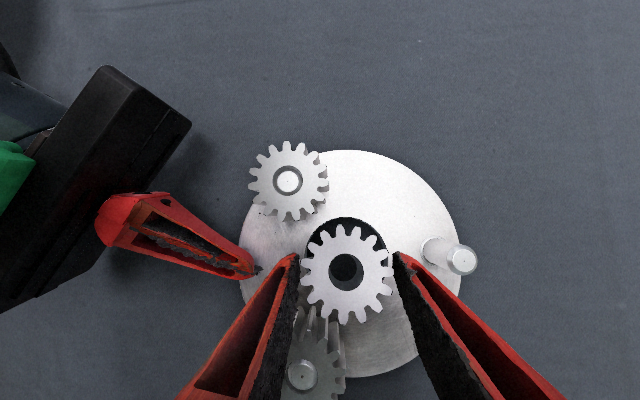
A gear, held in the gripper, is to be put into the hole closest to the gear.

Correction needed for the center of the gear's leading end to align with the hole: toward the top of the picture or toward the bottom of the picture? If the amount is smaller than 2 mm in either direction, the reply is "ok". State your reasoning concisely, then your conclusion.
Leading end at x=343, y=267, hole at x=345, y=258
Gap along the axis ≈ 8.4 mm
Pushed straight in, it lands at x=342, y=263
Its miss has a component of 5.0 px toward the bottom of the picture
Scale that way ≈ 1.66 px/mm
Offset = 5.0 / 1.66 = 3.0 mm
=> up
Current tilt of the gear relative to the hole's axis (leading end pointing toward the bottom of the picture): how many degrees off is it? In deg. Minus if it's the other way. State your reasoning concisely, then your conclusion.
Leading end at x=343, y=267
20 mm back along its center line: x=345, y=270
If it were straight, that would be at x=346, y=278
The difference has a component of 7.9 px toward the top of the picture
At about 2.19 px/mm, that's 7.9 / 2.19 = 3.6 mm
Its rear end leans asin(3.6 / 20) = 10° that way, so its leading end points toward the bottom of the picture
=> 10
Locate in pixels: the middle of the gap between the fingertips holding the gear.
x=344, y=265
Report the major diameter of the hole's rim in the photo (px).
84 px
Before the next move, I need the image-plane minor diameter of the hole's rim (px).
81 px
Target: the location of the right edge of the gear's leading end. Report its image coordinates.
x=381, y=267
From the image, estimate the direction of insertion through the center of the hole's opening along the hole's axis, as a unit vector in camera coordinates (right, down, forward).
[0.05, 0.08, 1.00]
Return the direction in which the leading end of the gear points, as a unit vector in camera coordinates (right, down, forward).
[0.07, 0.26, 0.96]
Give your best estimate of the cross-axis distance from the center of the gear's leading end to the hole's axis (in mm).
3.6 mm
